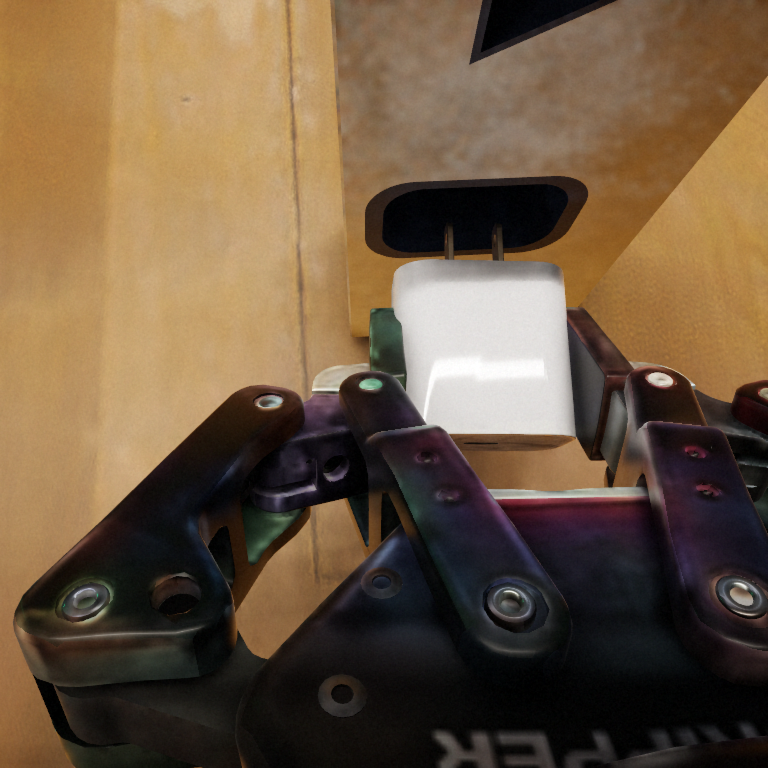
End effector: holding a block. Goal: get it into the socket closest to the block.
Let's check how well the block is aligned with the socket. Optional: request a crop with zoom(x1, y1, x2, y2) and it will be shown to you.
zoom(298, 100, 768, 570)
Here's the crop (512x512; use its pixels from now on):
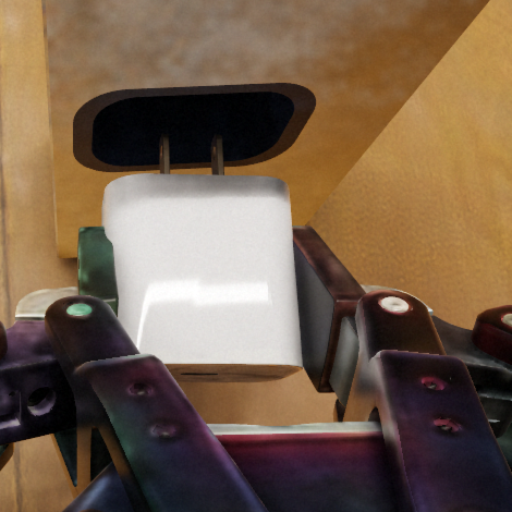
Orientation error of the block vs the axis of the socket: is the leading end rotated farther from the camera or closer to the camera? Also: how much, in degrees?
Closer, 1°
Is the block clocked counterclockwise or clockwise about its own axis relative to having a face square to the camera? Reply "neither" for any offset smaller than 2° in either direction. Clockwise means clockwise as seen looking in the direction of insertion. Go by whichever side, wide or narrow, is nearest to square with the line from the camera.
Clockwise
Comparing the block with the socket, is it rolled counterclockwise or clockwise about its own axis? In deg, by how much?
Clockwise, 1°
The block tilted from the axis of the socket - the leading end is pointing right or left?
Right
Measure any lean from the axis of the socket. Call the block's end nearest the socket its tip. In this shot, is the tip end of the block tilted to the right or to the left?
It's tilted to the right.
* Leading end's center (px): (190, 136)
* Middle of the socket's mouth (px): (189, 132)
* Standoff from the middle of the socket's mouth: 1.0 mm
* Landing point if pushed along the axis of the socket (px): (189, 132)
